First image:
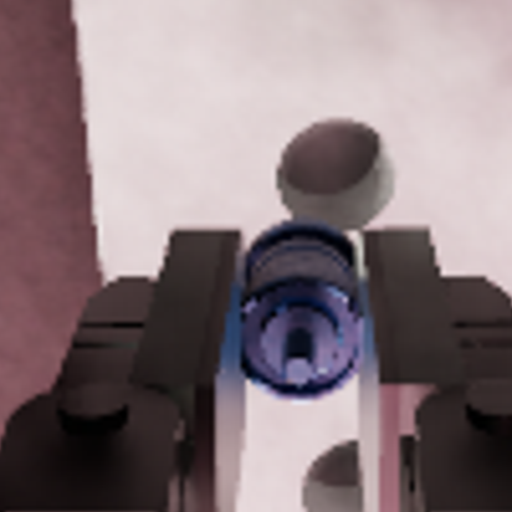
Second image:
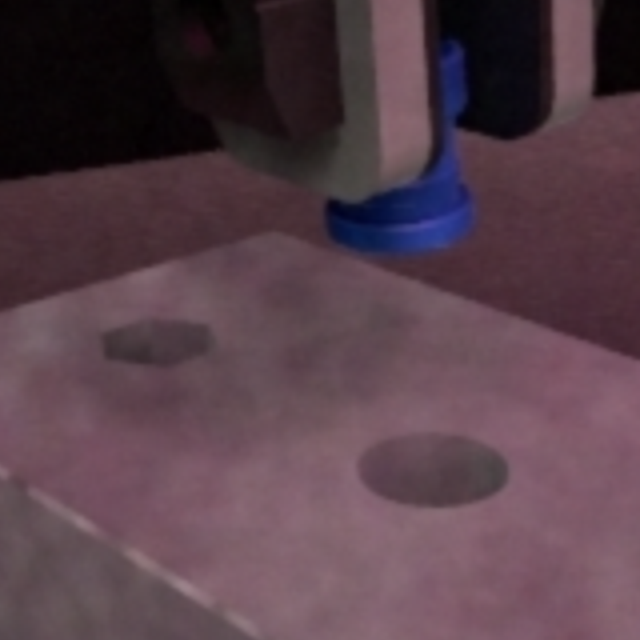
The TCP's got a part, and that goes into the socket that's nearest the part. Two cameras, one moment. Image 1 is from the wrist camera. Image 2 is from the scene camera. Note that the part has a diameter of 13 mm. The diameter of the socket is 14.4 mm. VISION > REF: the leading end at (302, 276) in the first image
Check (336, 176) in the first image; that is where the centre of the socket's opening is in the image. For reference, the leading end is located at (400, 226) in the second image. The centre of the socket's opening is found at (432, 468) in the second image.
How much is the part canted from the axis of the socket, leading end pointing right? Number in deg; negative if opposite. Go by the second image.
5
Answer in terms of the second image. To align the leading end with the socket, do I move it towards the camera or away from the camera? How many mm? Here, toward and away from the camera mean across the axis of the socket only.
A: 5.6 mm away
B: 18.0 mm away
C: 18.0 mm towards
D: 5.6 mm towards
A
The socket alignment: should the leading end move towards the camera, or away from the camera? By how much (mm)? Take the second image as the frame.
5.6 mm away
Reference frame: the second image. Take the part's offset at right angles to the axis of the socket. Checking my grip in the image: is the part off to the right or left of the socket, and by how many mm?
Left, 3.6 mm
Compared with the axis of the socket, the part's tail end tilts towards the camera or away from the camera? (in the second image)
towards
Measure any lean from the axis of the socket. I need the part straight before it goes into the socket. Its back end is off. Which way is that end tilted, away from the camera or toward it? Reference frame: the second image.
Toward the camera.
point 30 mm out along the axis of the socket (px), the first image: (371, 276)
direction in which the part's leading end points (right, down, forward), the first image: [0.00, -0.19, 0.98]
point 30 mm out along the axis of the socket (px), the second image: (443, 161)
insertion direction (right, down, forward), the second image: [-0.03, 0.98, 0.17]
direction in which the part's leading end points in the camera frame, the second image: [0.06, 0.97, 0.24]
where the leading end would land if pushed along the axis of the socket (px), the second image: (392, 497)
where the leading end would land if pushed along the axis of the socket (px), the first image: (282, 191)
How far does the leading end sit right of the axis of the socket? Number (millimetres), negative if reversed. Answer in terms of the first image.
-6.7
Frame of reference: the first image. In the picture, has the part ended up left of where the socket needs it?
Yes
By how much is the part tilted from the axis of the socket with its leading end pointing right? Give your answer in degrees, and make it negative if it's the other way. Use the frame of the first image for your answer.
6
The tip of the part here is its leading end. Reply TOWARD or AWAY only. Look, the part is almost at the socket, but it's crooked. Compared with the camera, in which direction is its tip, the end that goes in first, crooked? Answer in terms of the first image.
AWAY
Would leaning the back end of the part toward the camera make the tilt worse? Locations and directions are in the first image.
Yes
